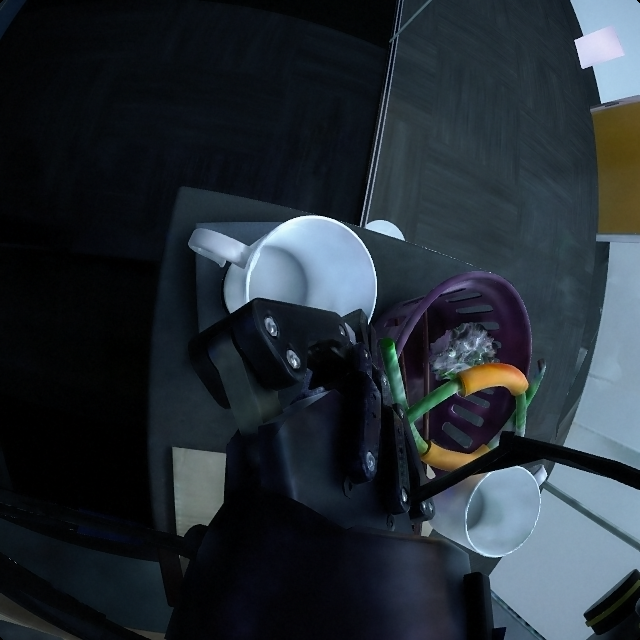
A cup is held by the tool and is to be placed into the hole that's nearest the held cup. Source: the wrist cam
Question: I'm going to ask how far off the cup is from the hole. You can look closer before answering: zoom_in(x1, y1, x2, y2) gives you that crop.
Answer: zoom_in(190, 210, 370, 390)
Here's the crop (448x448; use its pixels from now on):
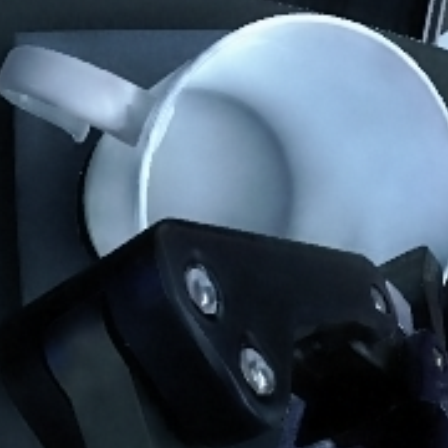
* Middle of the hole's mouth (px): (183, 205)
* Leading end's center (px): (189, 196)
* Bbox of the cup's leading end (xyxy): [83, 88, 285, 304]
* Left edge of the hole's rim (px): (73, 210)
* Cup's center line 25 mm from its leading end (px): (219, 197)
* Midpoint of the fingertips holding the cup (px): (405, 290)
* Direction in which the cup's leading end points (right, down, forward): [-0.48, -0.10, 0.87]
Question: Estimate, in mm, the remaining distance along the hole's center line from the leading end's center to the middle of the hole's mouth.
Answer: Unclear from nearly end-on: roughly 0 to 20 mm. A look from the side would help.
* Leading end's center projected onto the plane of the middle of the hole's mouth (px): (185, 194)
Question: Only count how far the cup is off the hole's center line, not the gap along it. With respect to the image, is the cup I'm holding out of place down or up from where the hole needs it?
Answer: up
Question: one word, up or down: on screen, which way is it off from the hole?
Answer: up
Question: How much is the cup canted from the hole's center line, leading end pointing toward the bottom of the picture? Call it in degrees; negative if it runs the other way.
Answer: 3
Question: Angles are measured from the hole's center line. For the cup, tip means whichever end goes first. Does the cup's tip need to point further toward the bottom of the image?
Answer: No
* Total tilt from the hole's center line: 12°
